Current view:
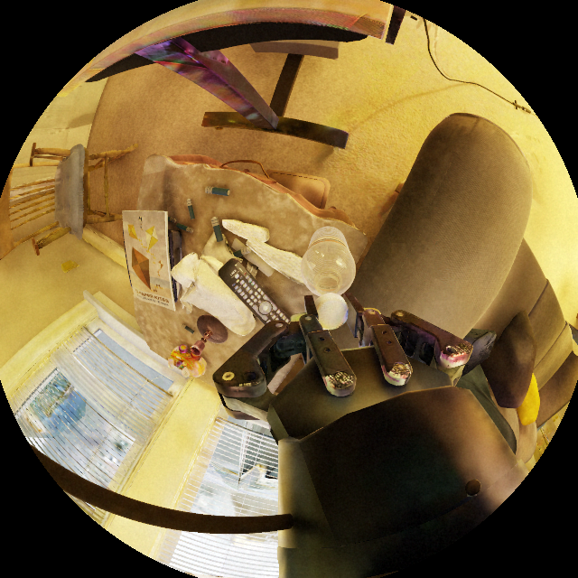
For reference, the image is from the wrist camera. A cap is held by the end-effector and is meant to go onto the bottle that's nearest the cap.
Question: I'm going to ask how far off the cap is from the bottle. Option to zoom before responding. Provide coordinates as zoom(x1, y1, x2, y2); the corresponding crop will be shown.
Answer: zoom(280, 250, 380, 350)
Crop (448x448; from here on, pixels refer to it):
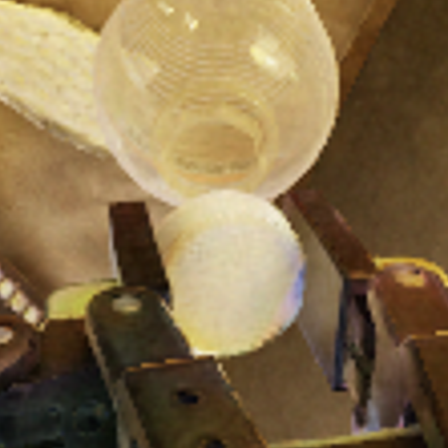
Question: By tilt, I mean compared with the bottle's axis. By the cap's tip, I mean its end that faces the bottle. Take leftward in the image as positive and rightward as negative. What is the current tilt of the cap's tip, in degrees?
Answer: 11.3°
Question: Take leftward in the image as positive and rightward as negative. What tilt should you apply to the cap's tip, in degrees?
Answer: -11.3°
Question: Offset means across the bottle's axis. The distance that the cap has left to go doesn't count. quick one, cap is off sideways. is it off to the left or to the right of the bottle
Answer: to the right
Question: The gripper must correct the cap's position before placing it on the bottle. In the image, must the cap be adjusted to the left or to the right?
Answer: To the left
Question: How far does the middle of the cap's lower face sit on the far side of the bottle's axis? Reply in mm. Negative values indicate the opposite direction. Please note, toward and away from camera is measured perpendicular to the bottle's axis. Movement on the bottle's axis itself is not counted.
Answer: 3
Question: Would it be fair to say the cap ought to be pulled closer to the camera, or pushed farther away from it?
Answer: pulled
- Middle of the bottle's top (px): x=213, y=163
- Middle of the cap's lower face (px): x=220, y=263
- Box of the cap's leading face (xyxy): [142, 190, 296, 331]
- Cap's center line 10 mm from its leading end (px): x=231, y=288
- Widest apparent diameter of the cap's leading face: 157 px
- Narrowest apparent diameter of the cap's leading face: 137 px
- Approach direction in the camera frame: [0.18, -0.44, 0.88]
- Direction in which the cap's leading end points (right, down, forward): [-0.01, -0.35, 0.94]
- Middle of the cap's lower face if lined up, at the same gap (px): x=210, y=247
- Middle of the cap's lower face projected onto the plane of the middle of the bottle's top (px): x=221, y=177
